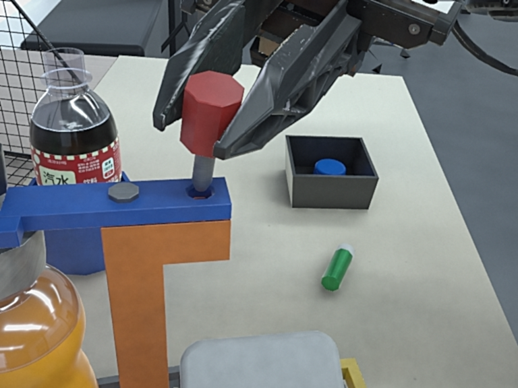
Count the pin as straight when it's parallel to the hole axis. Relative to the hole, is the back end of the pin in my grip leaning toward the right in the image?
Yes
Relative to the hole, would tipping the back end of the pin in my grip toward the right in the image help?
No
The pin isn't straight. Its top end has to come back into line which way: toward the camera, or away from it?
away
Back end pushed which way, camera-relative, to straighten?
Away from the camera.
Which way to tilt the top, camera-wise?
Away from the camera.
